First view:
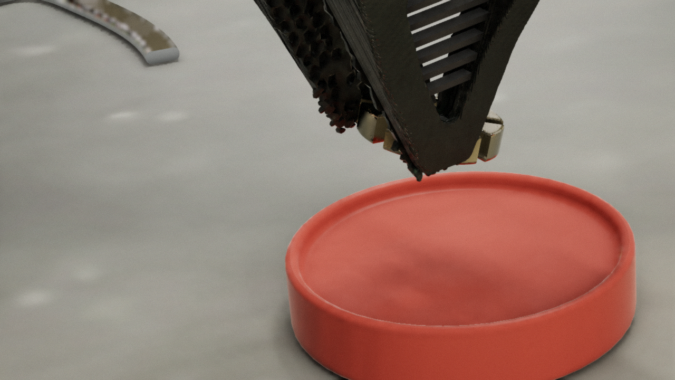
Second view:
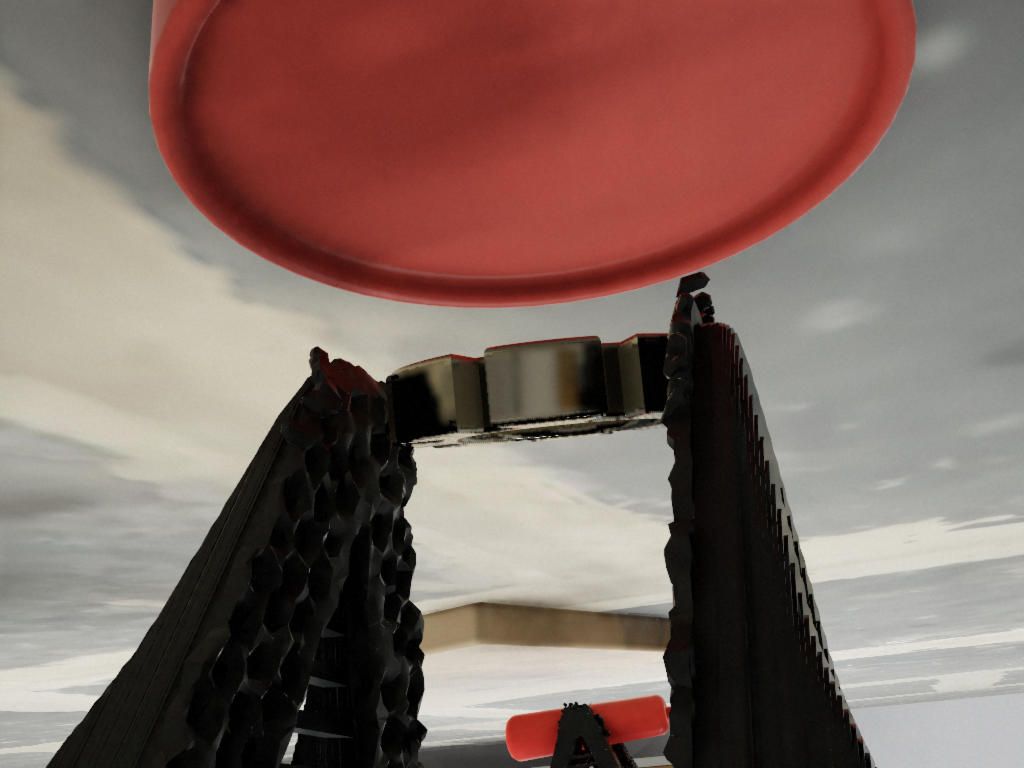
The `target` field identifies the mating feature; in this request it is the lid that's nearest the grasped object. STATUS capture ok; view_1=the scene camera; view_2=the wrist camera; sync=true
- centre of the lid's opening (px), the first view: (458, 242)
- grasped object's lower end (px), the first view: (427, 138)
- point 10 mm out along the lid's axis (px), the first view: (455, 208)
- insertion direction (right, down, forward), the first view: [0.09, 0.90, 0.42]
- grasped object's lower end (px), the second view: (555, 362)
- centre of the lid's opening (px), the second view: (534, 152)
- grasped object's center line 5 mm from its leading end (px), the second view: (560, 408)
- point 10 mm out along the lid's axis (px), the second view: (541, 221)
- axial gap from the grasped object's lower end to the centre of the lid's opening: 31.4 mm
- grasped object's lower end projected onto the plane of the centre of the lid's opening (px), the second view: (530, 121)
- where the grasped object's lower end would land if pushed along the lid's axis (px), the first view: (435, 248)
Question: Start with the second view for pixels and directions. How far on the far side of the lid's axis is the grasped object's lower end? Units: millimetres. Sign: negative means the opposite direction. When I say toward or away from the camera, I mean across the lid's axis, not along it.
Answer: -6.5
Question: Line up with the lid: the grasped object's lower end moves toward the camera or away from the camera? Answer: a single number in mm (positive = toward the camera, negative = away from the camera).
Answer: -6.5
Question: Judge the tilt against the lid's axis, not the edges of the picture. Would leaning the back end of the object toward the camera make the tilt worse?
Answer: No
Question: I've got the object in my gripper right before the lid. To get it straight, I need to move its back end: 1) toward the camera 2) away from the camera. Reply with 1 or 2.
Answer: 1
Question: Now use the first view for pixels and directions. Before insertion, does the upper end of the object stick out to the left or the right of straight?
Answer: right
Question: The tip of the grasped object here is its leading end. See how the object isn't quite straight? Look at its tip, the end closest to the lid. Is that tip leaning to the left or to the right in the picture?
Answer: Left
